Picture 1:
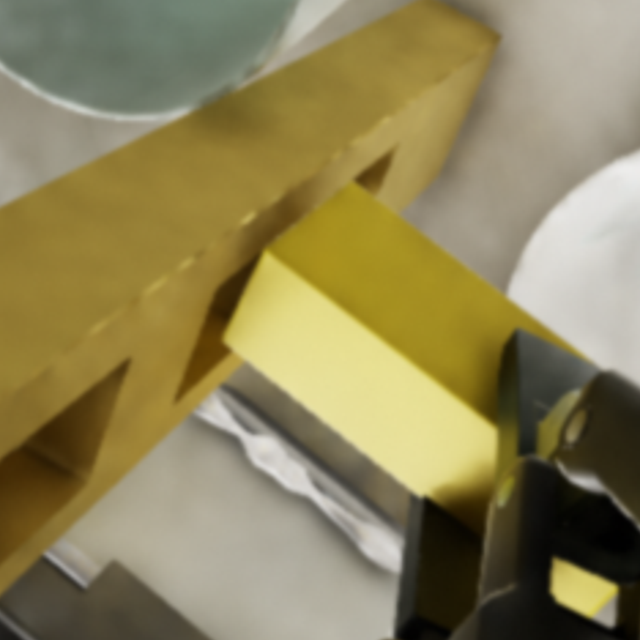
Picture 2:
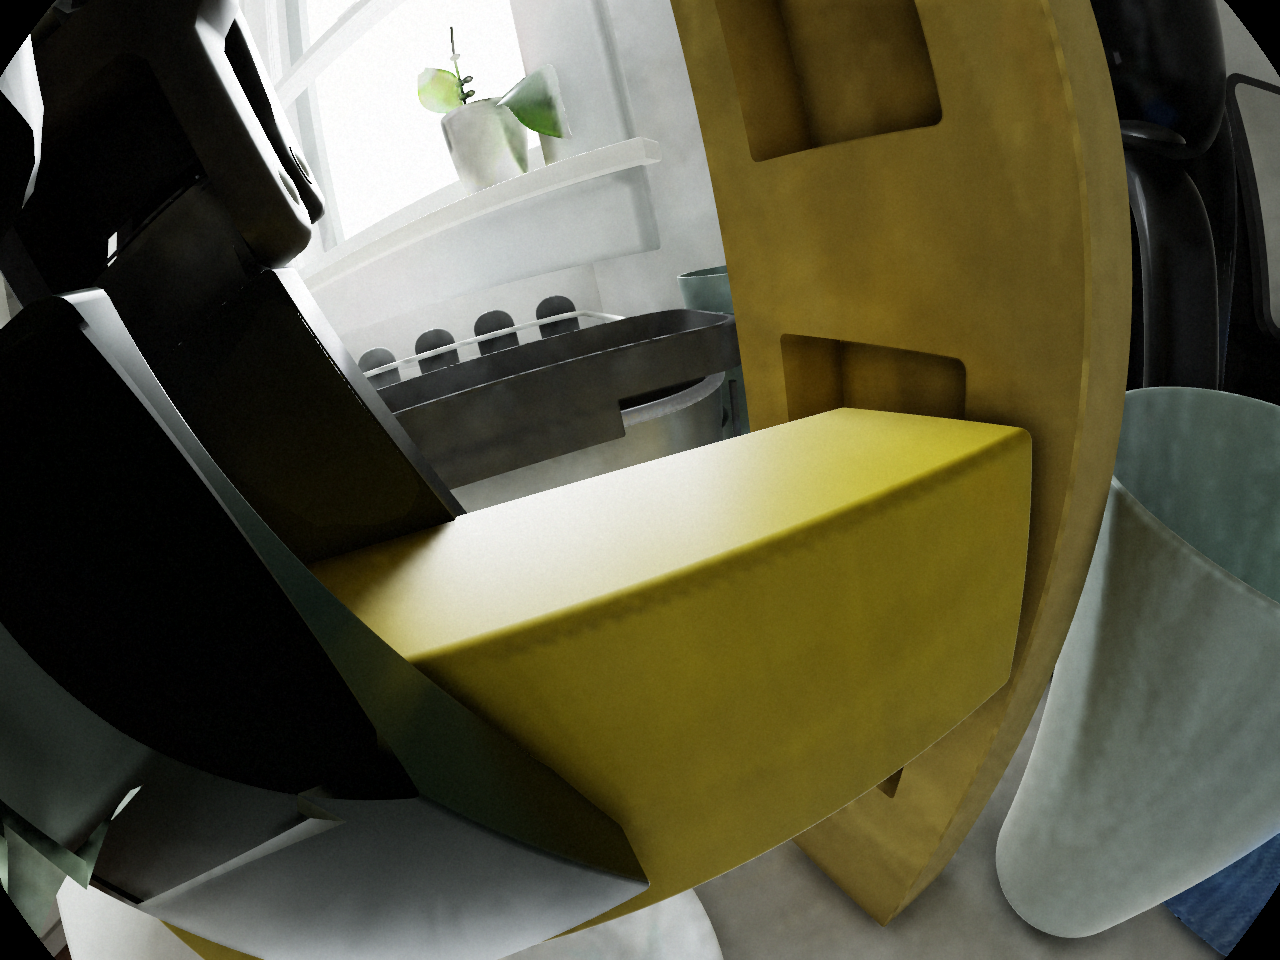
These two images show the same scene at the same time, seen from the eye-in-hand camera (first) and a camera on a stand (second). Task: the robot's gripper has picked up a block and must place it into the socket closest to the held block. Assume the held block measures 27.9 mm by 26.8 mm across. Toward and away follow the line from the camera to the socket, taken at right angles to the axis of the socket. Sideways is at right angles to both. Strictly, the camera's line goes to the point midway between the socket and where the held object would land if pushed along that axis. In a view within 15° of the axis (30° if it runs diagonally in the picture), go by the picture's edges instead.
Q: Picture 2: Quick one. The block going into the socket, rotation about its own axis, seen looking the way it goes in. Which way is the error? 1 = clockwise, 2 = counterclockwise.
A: 2
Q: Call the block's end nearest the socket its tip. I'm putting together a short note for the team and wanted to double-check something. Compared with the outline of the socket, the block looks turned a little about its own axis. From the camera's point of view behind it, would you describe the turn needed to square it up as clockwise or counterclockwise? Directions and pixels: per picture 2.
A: Clockwise
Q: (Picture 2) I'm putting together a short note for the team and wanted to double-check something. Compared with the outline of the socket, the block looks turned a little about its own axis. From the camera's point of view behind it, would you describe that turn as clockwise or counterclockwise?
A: Counterclockwise
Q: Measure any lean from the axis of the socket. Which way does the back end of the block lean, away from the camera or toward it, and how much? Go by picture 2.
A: Away from the camera, 2 degrees.
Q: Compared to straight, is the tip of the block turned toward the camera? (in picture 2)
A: Yes
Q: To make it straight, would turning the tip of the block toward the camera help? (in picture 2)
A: No
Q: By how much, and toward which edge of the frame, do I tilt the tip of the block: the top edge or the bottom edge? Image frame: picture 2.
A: 7° toward the top edge
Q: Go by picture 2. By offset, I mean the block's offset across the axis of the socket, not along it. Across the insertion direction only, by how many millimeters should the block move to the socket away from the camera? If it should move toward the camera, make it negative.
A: +5.9 mm
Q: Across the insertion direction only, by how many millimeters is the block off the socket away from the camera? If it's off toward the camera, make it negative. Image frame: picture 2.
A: -5.9 mm
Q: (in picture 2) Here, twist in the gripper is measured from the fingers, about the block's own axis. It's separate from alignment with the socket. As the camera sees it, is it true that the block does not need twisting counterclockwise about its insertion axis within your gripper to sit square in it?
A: Yes
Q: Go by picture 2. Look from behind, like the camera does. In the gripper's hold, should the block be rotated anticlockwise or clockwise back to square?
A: It should be rotated clockwise by 14 degrees.
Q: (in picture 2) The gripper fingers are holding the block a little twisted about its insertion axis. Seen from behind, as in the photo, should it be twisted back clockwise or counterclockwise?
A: Clockwise
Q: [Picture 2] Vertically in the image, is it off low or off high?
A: Low
